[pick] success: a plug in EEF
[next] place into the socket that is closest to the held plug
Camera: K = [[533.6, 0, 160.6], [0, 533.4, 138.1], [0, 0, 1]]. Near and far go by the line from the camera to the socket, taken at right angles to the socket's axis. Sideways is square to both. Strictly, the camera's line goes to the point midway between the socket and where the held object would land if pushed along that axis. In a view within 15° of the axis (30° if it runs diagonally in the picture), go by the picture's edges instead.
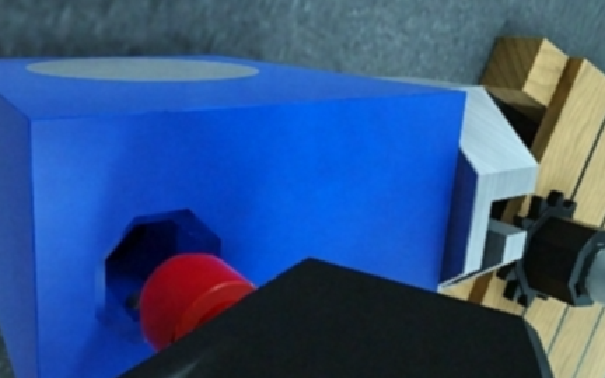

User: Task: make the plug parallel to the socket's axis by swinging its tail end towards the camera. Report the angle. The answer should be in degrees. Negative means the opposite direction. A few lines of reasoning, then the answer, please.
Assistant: If it were straight, the plug would be seen about 39° from end-on
It's seen about 45° from end-on
Its tail end leans 45 - 39 = 6° further from the camera, so its leading end points nearer to the camera
Final answer: 6
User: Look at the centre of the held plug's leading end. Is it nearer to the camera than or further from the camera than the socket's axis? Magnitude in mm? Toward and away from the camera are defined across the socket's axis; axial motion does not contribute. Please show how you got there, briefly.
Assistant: Leading end at (174, 290), socket at (160, 277)
Gap along the axis ≈ 4.1 mm
Pushed straight in, it lands at (163, 278)
Its miss has a component of 2.5 px further from the camera
Scale that way ≈ 5.09 px/mm
Offset = 2.5 / 5.09 = 0.5 mm
Final answer: 0.5 mm further
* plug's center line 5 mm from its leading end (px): (192, 307)
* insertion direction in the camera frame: [-0.43, -0.20, 0.88]
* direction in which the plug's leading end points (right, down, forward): [-0.49, -0.28, 0.83]
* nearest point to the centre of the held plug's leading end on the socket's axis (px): (172, 288)
